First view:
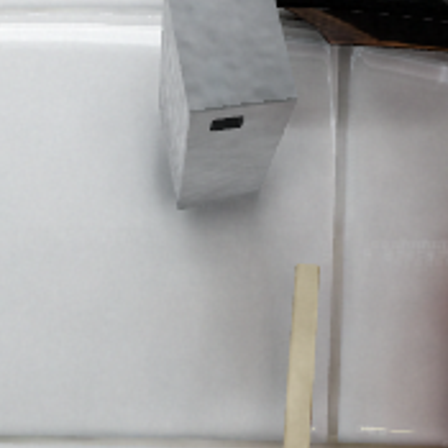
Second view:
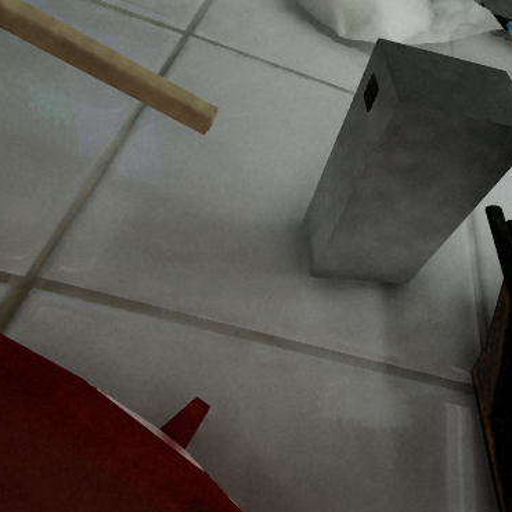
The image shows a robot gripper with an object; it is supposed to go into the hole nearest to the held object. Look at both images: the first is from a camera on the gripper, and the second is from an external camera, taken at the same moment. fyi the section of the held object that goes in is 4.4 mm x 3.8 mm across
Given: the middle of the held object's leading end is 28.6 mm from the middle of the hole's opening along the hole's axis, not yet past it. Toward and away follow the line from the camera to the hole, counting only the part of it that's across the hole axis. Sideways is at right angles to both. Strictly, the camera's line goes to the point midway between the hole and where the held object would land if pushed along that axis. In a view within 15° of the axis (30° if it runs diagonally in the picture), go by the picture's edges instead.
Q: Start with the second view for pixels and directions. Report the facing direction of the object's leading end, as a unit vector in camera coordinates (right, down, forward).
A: [0.87, 0.41, 0.28]
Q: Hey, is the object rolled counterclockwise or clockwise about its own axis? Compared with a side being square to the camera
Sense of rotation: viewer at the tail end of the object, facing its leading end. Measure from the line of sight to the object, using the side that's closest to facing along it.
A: Clockwise
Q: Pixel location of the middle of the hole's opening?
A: (370, 92)
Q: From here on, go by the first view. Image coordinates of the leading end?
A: (307, 268)
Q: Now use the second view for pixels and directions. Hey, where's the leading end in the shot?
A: (211, 121)
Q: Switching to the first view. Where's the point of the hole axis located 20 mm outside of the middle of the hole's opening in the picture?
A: (248, 224)
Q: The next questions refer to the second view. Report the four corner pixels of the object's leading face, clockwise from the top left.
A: (219, 106), (211, 125), (204, 137), (212, 117)
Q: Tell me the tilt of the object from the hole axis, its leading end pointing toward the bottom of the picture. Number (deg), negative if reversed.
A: 18
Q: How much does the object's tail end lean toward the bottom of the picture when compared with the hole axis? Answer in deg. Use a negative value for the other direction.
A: -18
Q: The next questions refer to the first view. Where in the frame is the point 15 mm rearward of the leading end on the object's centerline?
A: (302, 345)
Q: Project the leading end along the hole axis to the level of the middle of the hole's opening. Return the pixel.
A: (276, 127)
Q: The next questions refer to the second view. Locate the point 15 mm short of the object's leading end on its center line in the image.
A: (120, 72)
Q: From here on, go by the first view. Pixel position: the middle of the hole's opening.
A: (227, 123)
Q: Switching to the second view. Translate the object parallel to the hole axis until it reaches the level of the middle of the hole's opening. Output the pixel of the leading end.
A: (369, 149)
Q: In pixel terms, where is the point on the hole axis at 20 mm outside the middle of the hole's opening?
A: (266, 69)
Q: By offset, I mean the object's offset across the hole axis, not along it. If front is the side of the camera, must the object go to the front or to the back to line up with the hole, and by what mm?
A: To the back, 5.4 mm.
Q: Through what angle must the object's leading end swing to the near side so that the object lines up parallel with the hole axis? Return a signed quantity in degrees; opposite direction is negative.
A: -8
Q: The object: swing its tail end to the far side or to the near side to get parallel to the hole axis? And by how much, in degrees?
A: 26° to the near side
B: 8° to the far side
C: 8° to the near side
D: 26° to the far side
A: C
